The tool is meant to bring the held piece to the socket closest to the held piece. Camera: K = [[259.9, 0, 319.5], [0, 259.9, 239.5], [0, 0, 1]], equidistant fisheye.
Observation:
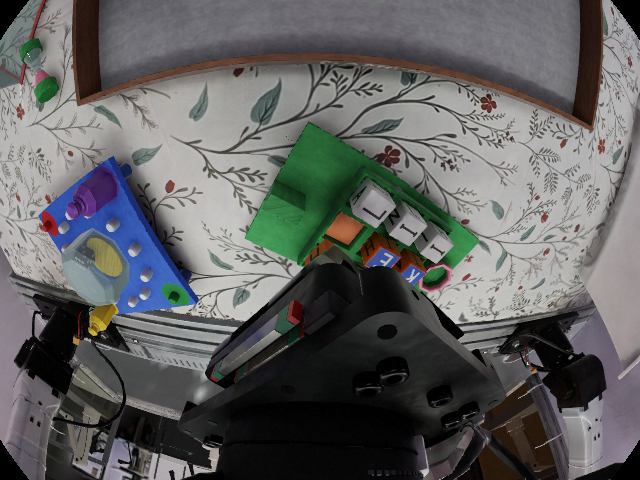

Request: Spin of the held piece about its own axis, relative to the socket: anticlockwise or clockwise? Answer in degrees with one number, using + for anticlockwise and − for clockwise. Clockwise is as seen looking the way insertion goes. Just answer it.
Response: -10
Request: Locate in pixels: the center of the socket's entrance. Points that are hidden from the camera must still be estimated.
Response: (345, 232)
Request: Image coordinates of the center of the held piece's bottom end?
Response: (326, 257)
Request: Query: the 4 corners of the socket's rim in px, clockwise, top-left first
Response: (340, 211), (368, 227), (349, 250), (321, 237)
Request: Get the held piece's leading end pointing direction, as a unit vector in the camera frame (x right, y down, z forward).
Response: [-0.02, -0.50, 0.86]
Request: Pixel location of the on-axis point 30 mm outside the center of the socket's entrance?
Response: (350, 259)
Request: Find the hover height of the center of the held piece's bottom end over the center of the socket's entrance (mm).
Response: 26 mm
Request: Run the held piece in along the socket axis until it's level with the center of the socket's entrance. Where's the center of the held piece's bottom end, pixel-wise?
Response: (325, 234)
